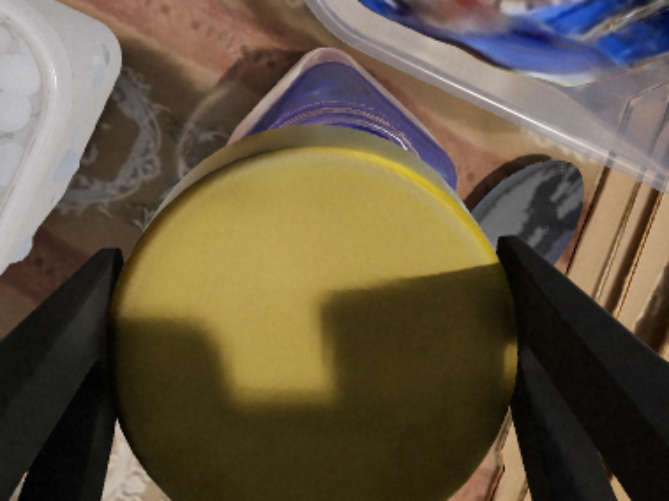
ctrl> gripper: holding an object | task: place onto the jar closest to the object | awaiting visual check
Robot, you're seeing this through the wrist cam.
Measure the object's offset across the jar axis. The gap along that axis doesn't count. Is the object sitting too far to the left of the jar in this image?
Yes

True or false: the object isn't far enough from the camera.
True

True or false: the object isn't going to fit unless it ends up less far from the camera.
False

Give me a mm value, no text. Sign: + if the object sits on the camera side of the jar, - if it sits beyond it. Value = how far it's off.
11
